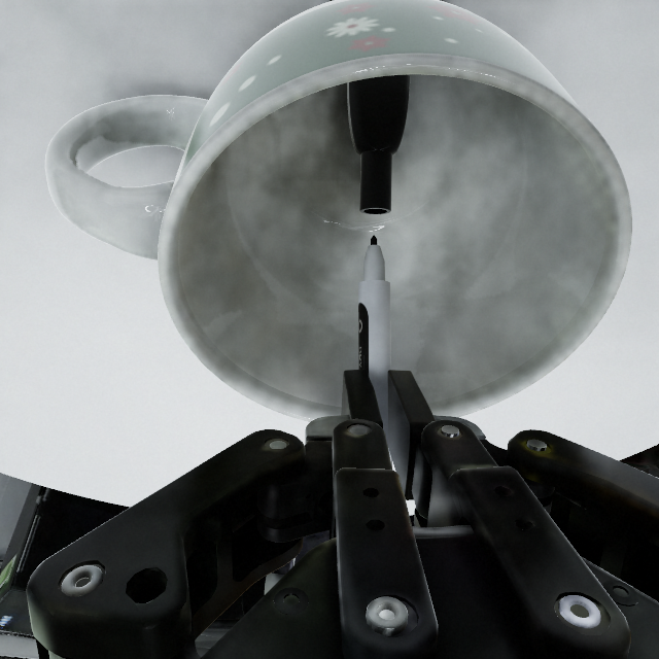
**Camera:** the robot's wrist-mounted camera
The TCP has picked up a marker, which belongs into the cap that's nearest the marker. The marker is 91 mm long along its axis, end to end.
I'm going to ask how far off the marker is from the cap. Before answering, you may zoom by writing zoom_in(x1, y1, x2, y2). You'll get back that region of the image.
zoom_in(290, 140, 440, 290)
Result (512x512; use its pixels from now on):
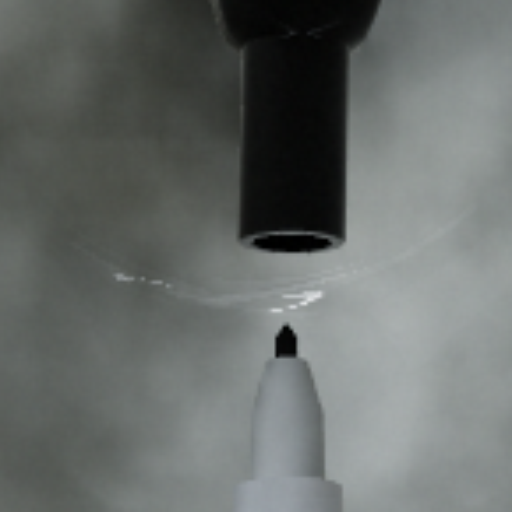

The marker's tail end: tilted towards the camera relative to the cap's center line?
yes

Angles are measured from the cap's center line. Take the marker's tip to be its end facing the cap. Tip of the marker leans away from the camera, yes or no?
Yes

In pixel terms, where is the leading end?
(286, 321)

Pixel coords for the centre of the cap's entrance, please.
(291, 243)

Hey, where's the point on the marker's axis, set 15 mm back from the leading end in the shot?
(287, 478)

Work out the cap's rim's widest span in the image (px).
79 px

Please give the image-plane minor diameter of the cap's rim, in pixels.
18 px

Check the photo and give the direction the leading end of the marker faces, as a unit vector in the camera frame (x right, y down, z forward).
[0.00, -0.99, 0.14]

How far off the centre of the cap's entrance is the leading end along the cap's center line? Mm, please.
8 mm

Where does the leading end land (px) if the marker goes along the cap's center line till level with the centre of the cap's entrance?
(288, 239)

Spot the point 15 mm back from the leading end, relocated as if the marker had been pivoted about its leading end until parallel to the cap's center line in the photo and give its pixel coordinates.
(283, 481)

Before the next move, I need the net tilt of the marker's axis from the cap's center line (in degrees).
7°
